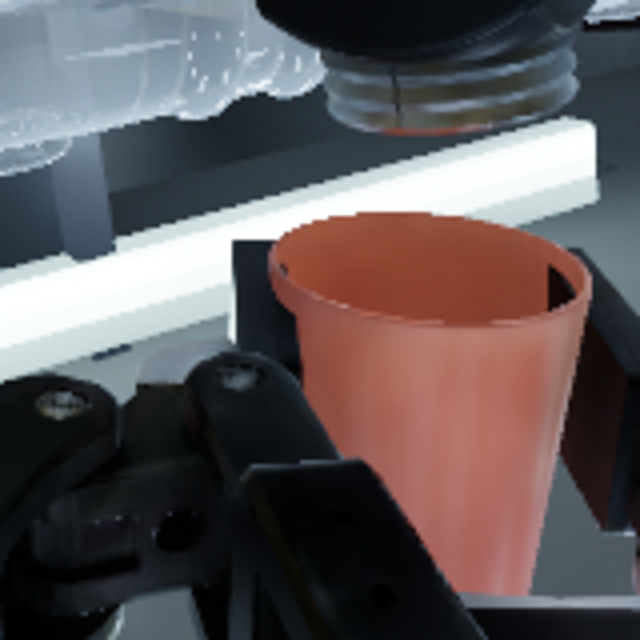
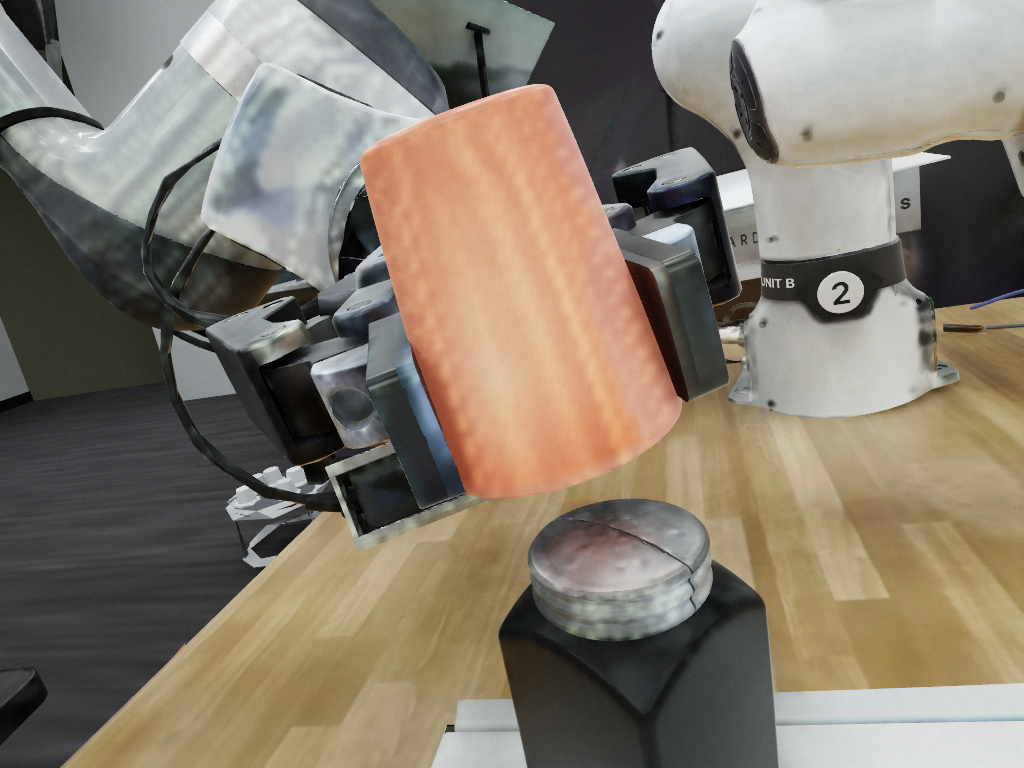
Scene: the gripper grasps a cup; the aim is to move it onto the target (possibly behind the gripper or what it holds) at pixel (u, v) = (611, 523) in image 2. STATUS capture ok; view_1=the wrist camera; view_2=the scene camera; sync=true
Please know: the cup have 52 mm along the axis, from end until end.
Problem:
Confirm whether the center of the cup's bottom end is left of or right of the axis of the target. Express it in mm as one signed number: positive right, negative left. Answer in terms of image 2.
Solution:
-5.7
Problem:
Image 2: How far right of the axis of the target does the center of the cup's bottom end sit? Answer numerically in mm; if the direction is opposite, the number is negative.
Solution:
-5.7
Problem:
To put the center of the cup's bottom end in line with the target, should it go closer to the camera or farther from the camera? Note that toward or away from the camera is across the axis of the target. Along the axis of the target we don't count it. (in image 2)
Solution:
Closer
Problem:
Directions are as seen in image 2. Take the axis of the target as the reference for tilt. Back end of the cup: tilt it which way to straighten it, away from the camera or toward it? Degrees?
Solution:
Away from the camera, 2°
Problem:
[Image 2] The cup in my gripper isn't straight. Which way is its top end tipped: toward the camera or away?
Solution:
Toward the camera.
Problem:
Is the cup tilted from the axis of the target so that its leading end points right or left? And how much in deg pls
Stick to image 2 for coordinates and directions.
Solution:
8 degrees right
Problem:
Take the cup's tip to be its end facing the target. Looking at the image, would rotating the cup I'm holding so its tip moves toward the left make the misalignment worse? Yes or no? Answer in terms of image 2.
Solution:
No
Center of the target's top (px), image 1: [453, 121]
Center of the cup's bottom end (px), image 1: [426, 257]
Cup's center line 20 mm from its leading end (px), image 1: [419, 399]
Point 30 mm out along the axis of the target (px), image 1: [473, 339]
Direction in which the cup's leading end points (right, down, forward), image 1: [0.00, -0.97, -0.23]
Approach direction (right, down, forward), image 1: [-0.14, -0.97, -0.22]
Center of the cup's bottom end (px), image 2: [561, 435]
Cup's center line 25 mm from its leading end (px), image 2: [513, 294]
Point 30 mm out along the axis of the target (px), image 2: [582, 355]
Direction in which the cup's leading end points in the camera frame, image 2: [0.32, 0.91, 0.27]
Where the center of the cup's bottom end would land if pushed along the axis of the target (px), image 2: [578, 526]
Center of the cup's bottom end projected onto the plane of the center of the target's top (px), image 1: [414, 130]
